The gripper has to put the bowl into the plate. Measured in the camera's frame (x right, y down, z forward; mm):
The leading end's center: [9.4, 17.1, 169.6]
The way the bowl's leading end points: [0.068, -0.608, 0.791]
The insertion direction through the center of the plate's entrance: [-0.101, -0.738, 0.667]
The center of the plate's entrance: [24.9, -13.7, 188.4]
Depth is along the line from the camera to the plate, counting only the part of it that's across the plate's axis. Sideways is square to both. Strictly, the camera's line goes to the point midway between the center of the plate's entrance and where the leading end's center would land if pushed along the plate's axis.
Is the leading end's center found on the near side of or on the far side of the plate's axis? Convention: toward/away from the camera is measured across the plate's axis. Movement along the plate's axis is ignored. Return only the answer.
Far side
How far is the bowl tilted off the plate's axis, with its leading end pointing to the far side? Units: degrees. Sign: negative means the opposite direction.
12
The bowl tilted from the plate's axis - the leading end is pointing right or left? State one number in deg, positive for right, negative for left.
7
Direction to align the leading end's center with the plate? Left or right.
Right
